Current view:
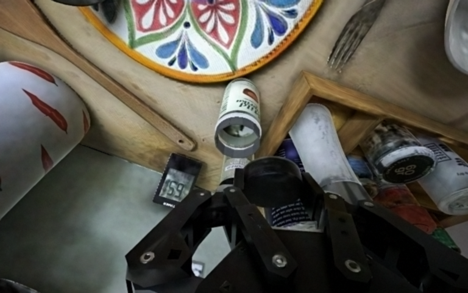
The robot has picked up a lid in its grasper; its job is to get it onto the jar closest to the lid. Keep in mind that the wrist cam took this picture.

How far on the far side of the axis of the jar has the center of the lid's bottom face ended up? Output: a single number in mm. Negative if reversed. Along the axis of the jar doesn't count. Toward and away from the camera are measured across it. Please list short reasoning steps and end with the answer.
Leading end at (270, 176), jar at (237, 142)
Gap along the axis ≈ 33.4 mm
Pushed straight on, it lands at (267, 150)
Its miss has a component of 8.4 px to the far side
Scale that way ≈ 0.75 px/mm
Offset = 8.4 / 0.75 = 11.2 mm
Answer: 11.2
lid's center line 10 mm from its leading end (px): (271, 186)
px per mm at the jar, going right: 1.0
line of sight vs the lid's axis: 51 degrees
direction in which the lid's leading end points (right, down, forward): [0.06, -0.66, 0.75]
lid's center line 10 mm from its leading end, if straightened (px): (270, 186)
